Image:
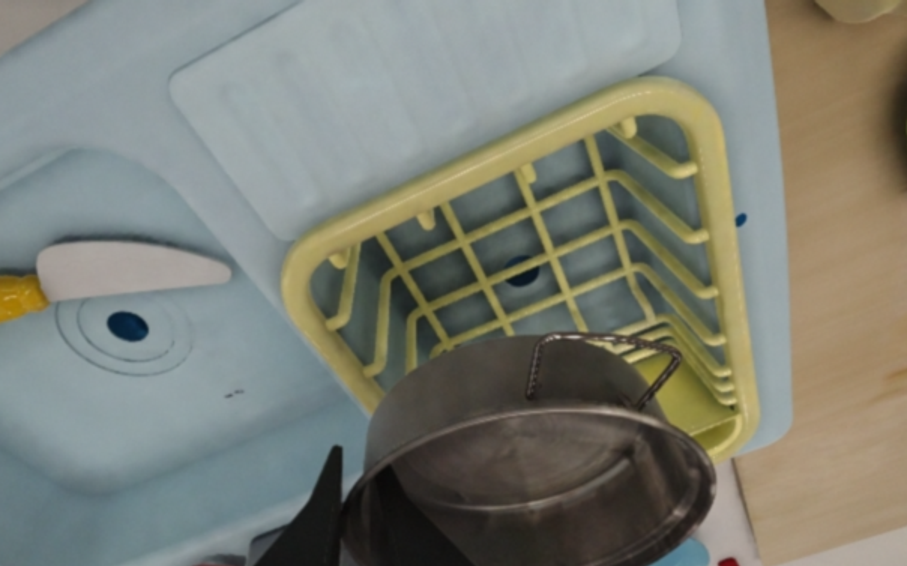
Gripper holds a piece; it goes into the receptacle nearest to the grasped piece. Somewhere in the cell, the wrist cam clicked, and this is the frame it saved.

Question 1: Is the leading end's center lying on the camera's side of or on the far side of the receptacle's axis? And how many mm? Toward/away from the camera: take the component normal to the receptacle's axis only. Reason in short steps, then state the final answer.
Leading end at (509, 432), receptacle at (558, 377)
Gap along the axis ≈ 32.1 mm
Pushed straight in, it lands at (493, 363)
Its miss has a component of 31.4 px towards the camera
Scale that way ≈ 1.94 px/mm
Offset = 31.4 / 1.94 = 16.2 mm
Answer: camera's side, 16.2 mm
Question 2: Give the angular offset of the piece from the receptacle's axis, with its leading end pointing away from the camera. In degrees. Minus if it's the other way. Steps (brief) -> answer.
Leading end at (509, 432)
30 mm back along its center line: (527, 524)
If it were straight, that would be at (530, 520)
The difference has a component of 3.5 px away from the camera
At about 2.07 px/mm, that's 3.5 / 2.07 = 1.7 mm
Its tail end leans asin(1.7 / 30) = 3° that way, so its leading end points towards the camera
Answer: -3
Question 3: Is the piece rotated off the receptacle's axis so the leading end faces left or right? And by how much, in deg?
right, 3 degrees
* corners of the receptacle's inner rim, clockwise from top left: (281, 275), (689, 89), (748, 447), (485, 535)
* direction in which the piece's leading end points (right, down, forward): [-0.06, -0.64, 0.77]
